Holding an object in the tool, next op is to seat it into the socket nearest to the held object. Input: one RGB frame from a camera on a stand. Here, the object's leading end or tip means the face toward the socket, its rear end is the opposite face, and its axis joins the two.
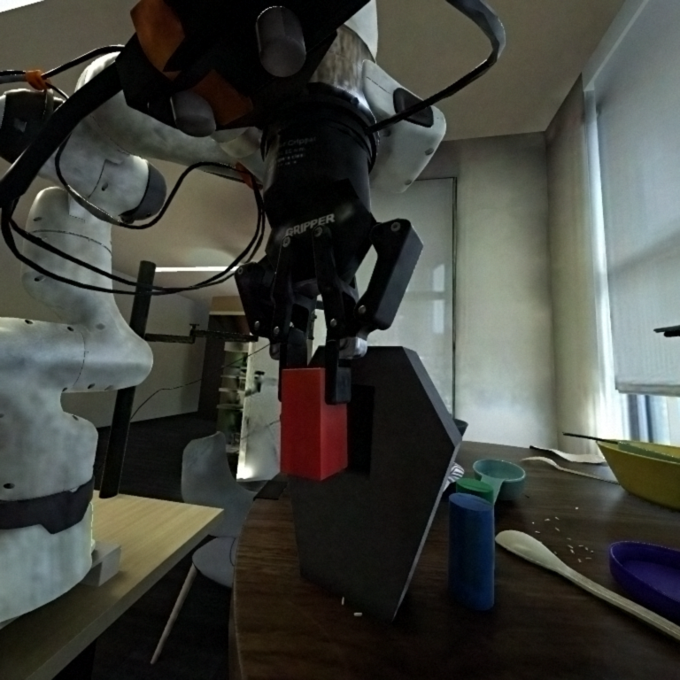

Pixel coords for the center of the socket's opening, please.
(351, 428)
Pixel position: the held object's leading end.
(327, 415)
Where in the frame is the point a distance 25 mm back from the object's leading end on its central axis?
(303, 420)
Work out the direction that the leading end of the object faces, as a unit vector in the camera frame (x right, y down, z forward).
[0.52, 0.12, 0.84]
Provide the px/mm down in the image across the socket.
1.5
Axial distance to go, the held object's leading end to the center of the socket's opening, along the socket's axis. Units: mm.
19.6 mm
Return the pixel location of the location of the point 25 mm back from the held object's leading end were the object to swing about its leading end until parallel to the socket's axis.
(304, 419)
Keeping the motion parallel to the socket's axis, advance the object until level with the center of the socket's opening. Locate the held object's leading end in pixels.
(342, 413)
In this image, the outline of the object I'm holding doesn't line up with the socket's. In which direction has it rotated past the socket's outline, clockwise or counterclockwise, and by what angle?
Counterclockwise, 5°.
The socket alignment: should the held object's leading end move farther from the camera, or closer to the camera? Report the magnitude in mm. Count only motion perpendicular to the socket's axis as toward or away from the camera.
closer, 4.2 mm
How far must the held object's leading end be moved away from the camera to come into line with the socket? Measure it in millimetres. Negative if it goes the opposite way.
-4.2
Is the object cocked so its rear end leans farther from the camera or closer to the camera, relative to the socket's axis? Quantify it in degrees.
farther, 1°
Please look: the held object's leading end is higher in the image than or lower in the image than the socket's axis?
higher
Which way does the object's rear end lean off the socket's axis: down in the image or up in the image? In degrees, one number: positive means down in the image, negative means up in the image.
+1
